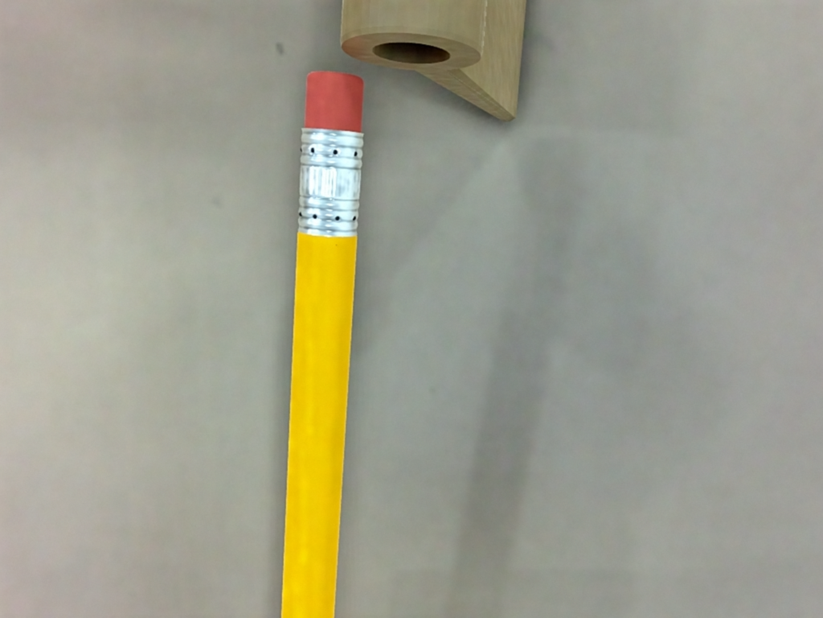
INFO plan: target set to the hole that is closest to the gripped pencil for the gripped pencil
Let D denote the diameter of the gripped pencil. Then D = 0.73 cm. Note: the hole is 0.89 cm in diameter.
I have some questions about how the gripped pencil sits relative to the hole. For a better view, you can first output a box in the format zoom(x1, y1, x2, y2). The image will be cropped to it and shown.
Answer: zoom(180, 0, 600, 420)
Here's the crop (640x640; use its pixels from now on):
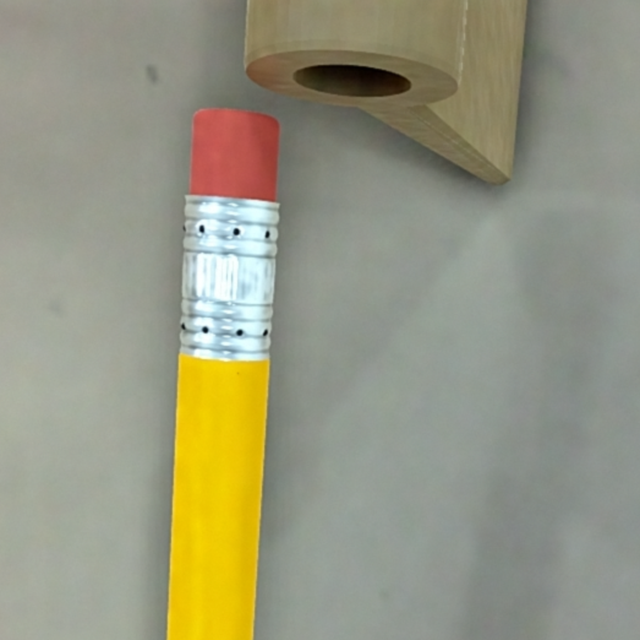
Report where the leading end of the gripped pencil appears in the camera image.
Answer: (237, 114)
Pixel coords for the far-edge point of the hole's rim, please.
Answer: (348, 96)
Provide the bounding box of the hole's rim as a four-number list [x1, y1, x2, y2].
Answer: [292, 64, 412, 97]
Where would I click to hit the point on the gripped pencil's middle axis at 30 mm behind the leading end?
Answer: (217, 495)
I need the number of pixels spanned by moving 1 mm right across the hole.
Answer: 13.5
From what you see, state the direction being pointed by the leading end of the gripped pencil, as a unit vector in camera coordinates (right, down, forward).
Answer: [0.08, -0.97, -0.21]
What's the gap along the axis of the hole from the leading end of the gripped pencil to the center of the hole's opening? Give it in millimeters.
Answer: 2.5 mm
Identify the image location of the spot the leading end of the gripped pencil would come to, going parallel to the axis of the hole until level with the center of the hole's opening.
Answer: (239, 80)
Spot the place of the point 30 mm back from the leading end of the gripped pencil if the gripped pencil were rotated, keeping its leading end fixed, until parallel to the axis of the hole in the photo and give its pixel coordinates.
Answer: (216, 502)
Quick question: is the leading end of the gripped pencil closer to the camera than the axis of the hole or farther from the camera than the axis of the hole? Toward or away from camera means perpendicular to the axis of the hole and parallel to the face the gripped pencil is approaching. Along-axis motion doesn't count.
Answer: Farther
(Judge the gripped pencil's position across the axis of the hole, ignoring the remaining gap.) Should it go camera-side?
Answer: Yes.
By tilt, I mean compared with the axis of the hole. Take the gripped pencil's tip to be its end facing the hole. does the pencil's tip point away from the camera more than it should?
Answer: no
